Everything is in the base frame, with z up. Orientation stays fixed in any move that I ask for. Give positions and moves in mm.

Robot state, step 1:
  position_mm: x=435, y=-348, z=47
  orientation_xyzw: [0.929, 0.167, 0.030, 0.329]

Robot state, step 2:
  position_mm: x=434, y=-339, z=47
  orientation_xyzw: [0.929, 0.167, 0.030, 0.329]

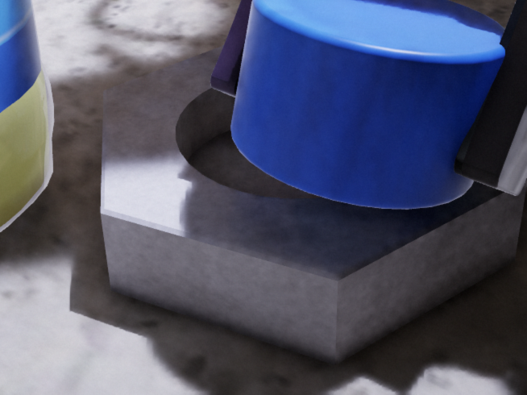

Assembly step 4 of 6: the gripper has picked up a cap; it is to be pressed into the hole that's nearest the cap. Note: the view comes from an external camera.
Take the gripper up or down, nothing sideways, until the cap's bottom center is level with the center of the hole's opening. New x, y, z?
x=434, y=-339, z=39

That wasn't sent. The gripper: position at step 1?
x=435, y=-348, z=47
